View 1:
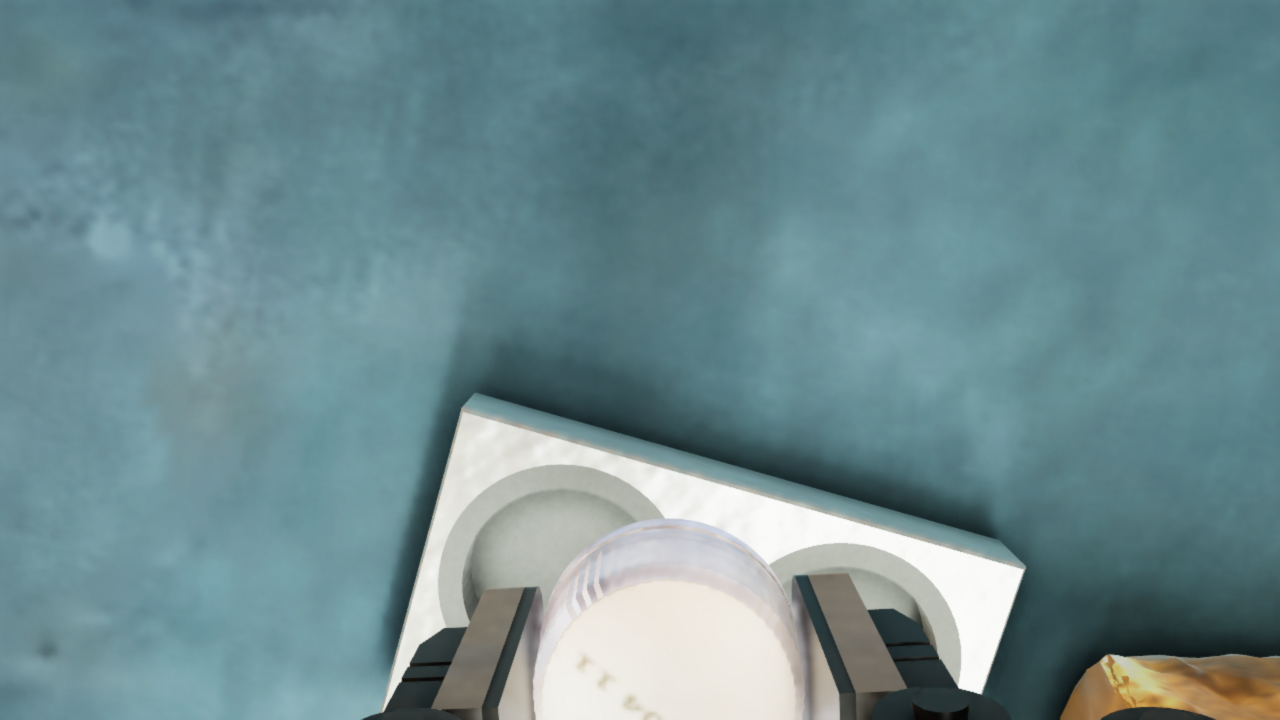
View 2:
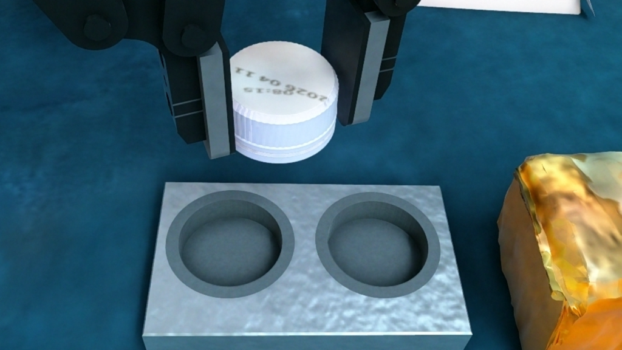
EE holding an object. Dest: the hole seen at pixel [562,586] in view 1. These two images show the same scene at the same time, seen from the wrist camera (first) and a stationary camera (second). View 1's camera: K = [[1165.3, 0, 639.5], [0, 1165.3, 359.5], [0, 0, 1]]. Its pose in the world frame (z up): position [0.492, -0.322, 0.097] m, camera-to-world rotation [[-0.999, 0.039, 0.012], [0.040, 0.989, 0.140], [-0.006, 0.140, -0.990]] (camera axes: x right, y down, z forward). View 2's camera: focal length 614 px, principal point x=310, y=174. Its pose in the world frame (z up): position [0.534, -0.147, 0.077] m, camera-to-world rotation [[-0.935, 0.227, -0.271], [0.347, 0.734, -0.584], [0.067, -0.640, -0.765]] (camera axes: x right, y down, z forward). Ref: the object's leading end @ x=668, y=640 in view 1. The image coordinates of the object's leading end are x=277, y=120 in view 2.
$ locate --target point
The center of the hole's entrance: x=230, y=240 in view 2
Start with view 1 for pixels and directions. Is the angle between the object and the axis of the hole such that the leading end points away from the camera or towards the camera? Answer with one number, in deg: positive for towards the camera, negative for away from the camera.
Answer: 0.2
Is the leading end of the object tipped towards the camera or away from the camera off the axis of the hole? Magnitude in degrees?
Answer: 0.2 degrees towards
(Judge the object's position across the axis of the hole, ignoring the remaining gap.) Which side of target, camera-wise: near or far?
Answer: Near.
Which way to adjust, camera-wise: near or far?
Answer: Far.
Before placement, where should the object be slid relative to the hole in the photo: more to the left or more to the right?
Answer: It should be slid more to the left.
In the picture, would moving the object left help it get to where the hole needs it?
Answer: Yes
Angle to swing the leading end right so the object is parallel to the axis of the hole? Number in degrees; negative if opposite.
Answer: -0.4
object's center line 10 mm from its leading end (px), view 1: x=669, y=671
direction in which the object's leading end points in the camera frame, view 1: [0.01, -0.14, 0.99]
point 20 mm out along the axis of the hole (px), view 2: x=228, y=203
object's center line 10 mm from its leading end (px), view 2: x=278, y=94
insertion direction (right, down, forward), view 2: [-0.07, 0.64, 0.77]
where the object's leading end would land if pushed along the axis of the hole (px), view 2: x=274, y=211
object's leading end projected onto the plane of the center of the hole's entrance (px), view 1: x=663, y=541
